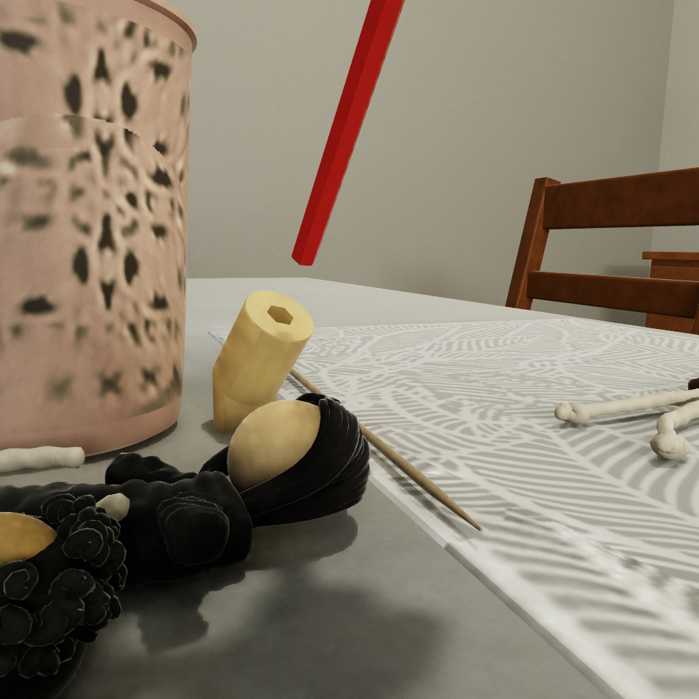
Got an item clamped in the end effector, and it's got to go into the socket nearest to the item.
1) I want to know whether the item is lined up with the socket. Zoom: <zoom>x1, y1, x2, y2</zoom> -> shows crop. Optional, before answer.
<zoom>190, 180, 370, 360</zoom>
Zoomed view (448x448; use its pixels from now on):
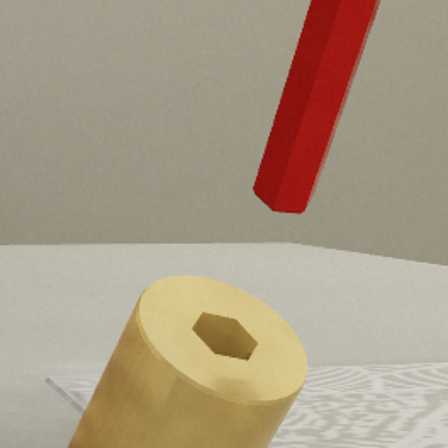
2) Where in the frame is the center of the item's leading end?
(281, 197)
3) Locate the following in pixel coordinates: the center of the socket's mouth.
(225, 336)
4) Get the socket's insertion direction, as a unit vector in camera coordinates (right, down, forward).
[-0.45, 0.70, 0.56]
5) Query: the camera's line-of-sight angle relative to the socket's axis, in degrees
56
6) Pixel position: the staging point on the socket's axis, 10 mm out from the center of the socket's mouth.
(258, 274)
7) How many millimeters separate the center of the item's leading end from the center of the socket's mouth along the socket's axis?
19.6 mm
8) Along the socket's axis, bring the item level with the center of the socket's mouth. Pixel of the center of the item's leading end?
(216, 322)
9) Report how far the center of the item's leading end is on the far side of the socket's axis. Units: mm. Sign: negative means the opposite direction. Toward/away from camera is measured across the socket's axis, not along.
1.7
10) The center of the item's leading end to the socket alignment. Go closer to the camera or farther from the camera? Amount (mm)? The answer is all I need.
1.7 mm closer
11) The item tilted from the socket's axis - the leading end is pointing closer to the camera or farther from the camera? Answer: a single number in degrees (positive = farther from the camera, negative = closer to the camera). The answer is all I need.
7
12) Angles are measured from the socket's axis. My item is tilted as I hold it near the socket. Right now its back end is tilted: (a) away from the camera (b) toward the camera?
b
